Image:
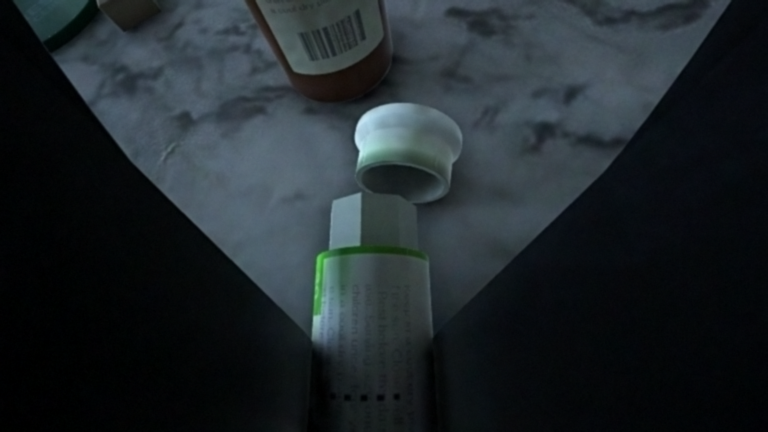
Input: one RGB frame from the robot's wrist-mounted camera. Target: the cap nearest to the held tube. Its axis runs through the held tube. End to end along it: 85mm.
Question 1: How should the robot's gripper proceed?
Tilt the held tube's tail end 9° left, pivoting on its leading end. Shift the held tube 7 mm right and 6 mm farther from the camera. Then push it straight in.
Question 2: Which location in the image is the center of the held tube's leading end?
x=372, y=209
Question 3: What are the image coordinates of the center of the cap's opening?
x=401, y=185
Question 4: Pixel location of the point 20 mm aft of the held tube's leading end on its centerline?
x=372, y=282
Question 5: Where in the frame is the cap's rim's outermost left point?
x=360, y=178
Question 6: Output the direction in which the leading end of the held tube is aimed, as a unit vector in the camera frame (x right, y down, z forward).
[-0.01, -0.94, 0.34]
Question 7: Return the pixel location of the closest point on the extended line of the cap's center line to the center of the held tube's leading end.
x=396, y=220
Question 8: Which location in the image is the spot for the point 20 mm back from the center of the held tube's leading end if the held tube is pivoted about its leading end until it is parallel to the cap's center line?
x=360, y=282
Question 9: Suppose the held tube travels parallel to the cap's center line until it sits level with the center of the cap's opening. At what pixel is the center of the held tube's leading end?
x=379, y=172
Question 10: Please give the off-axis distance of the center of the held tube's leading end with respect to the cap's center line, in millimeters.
9
